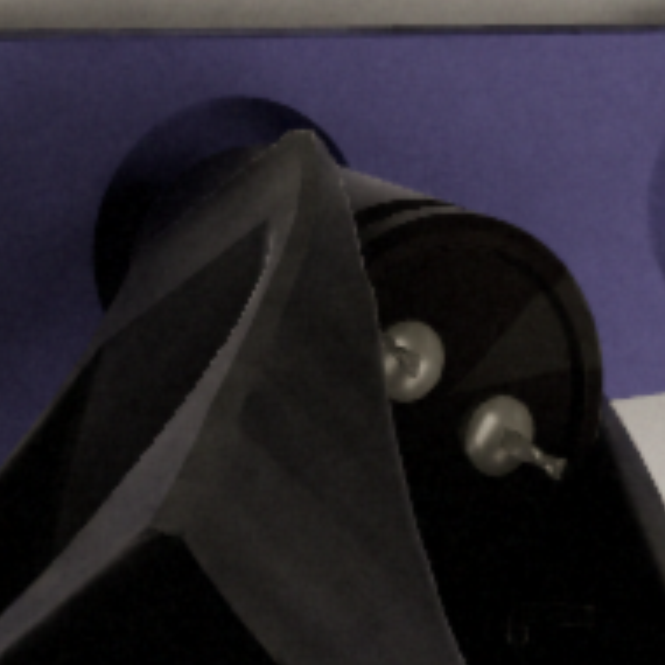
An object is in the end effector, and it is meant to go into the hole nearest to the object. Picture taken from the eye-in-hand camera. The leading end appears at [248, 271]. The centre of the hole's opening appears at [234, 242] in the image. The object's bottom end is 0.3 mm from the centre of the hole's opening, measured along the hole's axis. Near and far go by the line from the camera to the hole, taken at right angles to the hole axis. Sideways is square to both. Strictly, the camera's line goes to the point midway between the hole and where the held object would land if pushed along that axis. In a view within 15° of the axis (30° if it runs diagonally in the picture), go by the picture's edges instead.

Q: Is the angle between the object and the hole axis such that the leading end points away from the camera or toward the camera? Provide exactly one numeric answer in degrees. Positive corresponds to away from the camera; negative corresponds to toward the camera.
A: 1
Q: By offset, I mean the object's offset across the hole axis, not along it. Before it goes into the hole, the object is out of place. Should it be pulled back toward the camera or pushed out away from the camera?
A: Pulled back
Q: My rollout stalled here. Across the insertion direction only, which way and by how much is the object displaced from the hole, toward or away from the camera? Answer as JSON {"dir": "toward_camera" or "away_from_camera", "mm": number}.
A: {"dir": "away_from_camera", "mm": 3.0}
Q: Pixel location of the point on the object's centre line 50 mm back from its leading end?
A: [460, 402]
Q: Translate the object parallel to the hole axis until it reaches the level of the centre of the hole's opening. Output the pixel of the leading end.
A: [247, 270]
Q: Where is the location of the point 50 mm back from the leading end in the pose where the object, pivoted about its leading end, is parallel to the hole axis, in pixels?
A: [475, 399]
